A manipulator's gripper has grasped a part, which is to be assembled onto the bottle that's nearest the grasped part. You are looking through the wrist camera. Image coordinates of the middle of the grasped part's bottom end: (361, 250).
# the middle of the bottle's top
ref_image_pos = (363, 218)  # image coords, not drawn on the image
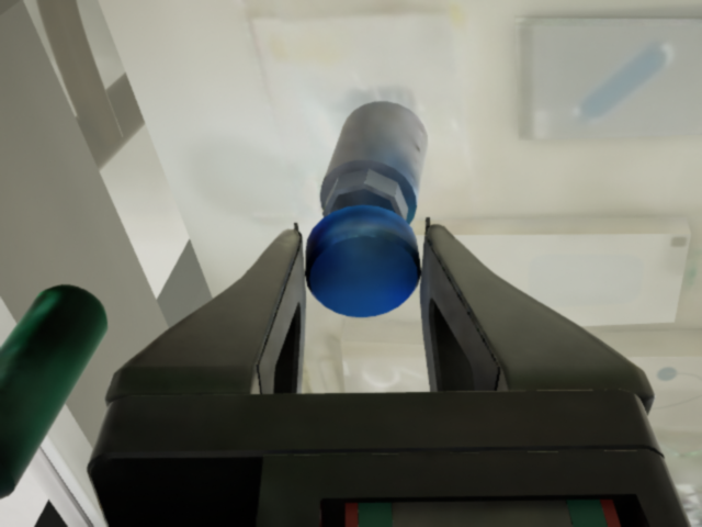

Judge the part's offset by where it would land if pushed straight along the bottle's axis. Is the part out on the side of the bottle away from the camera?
No
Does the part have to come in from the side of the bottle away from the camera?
No
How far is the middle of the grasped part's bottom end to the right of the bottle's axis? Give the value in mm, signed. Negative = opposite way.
1
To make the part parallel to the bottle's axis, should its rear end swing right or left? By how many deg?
left, 12°
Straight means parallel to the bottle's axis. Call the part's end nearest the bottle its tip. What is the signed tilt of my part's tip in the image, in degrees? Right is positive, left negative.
-12°
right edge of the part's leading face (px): (415, 257)
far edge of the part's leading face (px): (350, 291)
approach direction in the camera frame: [0.17, -0.63, 0.76]
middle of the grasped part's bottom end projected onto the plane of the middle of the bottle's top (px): (371, 214)
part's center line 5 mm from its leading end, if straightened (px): (357, 264)
